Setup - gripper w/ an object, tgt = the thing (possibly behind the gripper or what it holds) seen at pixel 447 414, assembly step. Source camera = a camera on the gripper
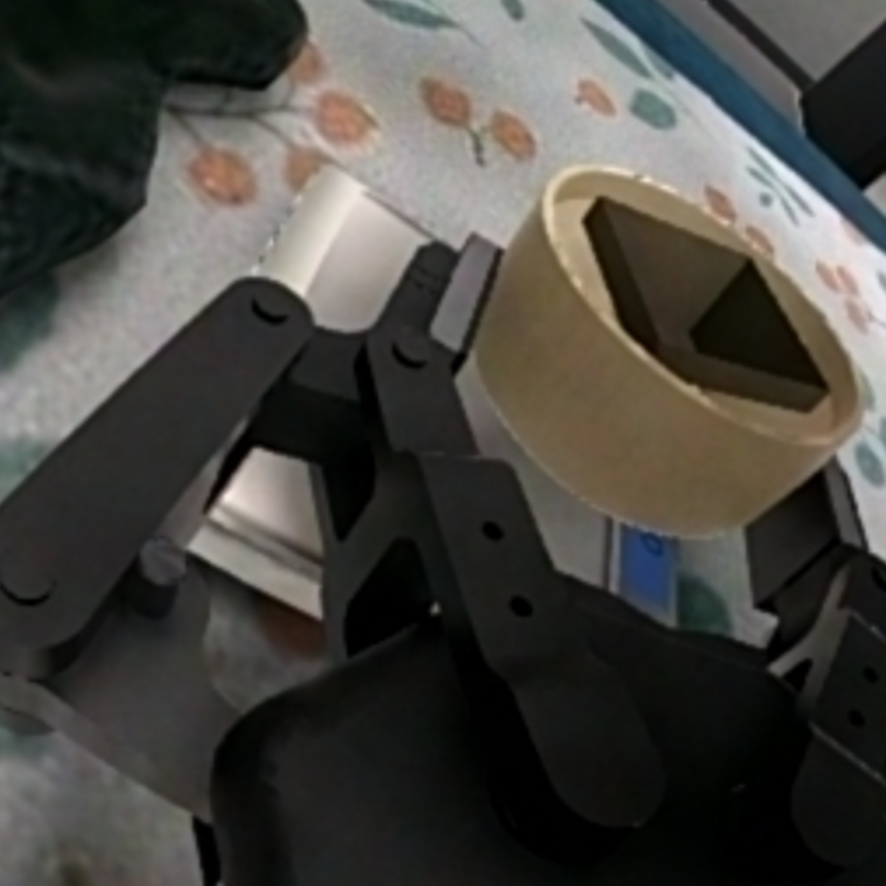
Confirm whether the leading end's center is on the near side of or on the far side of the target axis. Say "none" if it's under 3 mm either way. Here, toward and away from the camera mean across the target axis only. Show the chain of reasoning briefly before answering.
Leading end at (624, 398), target at (447, 414)
Gap along the axis ≈ 39.3 mm
Pushed straight on, it lands at (506, 481)
Its miss has a component of 5.2 px to the far side
Scale that way ≈ 3.34 px/mm
Offset = 5.2 / 3.34 = 1.6 mm
So: none
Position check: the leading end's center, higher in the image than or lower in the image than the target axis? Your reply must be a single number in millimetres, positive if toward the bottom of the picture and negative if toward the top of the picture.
+19.2
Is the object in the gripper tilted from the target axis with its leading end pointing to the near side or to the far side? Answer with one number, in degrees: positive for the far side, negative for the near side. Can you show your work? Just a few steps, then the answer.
If it were straight, the object would be seen about 53° from end-on
It's seen about 57° from end-on
Its rear end leans 57 - 53 = 4° to the far side, so its leading end points to the near side
So: -4
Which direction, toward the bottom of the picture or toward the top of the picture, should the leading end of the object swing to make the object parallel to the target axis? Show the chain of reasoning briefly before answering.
Leading end at (624, 398)
20 mm back along its center line: (686, 325)
If it were straight, that would be at (699, 343)
The difference has a component of 22.2 px toward the top of the picture
At about 5.69 px/mm, that's 22.2 / 5.69 = 3.9 mm
Its rear end leans asin(3.9 / 20) = 11° that way, so its leading end points toward the bottom of the picture
So: up
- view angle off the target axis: 43°
